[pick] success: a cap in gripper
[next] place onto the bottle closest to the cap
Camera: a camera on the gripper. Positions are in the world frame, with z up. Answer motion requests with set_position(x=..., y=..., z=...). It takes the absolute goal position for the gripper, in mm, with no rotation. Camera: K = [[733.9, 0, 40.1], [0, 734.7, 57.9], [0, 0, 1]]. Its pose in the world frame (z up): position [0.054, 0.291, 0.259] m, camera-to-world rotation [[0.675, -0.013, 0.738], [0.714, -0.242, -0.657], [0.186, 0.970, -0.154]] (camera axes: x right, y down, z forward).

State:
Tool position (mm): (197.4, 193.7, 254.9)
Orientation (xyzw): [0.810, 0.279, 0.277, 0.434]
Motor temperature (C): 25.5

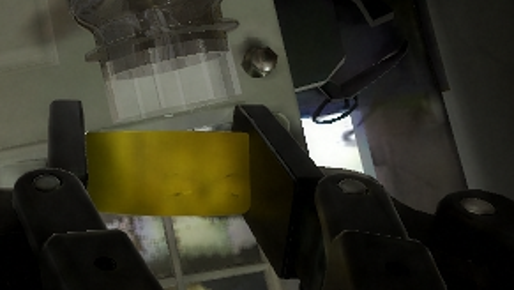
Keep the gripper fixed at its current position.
set_position(x=197.4, y=193.7, z=254.9)
